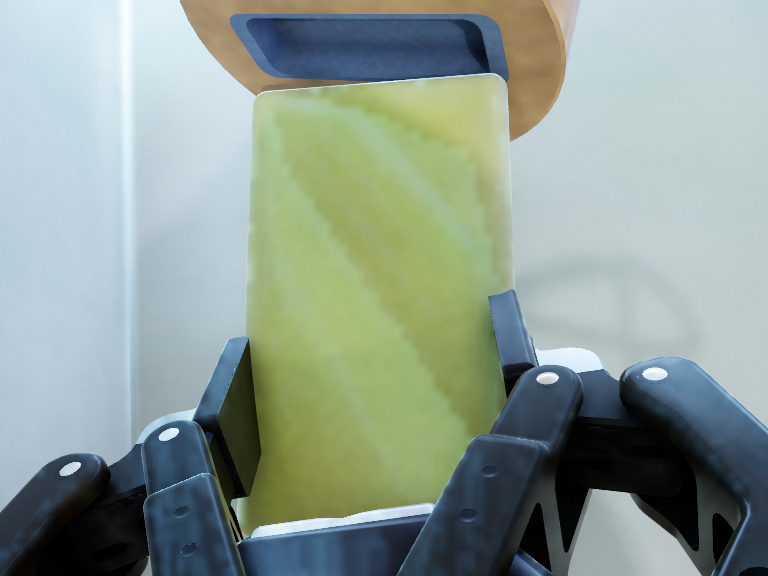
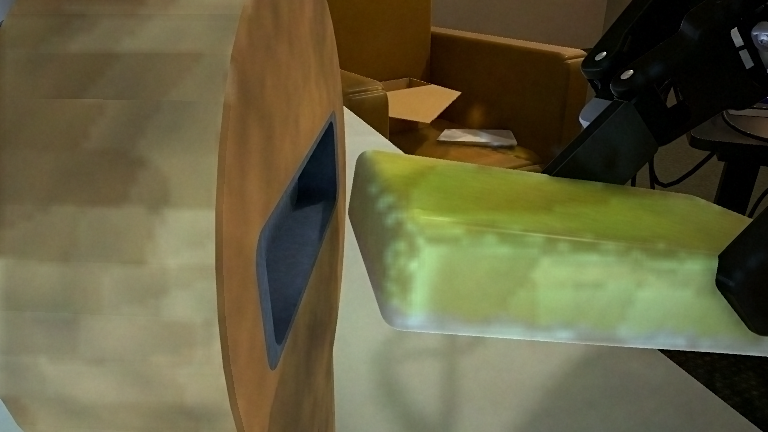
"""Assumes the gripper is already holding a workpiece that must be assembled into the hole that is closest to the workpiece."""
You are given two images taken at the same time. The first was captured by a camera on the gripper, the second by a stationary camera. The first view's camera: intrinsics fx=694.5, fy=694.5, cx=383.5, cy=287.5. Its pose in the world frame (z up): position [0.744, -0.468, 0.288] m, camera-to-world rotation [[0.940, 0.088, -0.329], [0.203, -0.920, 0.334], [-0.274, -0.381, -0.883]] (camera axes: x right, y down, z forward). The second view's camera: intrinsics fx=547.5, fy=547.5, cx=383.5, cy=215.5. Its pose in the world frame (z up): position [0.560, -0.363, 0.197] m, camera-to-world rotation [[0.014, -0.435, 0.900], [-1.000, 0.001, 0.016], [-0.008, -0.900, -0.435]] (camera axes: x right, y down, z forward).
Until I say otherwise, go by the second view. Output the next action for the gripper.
Tilt the workpiece's rear end 5° up in the image and 17° toward the camera, pivoting on its leading end. Turn it 9° counterclockwise, as seen from its rear end. Shift the workpiece 1.5 mm up in the image and 8.0 mm toward the camera. Then push it straight in.
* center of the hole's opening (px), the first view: (365, 50)
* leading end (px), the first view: (381, 96)
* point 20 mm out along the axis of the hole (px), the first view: (345, 110)
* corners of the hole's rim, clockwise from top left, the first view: (240, 18), (478, 19), (493, 82), (276, 74)
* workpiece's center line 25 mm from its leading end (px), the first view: (381, 183)
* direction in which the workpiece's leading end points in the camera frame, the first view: [0.00, -0.98, 0.20]
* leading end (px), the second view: (365, 220)
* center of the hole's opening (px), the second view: (310, 212)
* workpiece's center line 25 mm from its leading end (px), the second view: (464, 231)
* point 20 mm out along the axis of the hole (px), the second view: (400, 214)
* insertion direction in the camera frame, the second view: [-1.00, -0.03, 0.08]
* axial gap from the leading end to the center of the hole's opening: 11.5 mm
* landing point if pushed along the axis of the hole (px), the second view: (317, 218)
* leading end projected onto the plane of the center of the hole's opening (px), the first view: (392, 62)
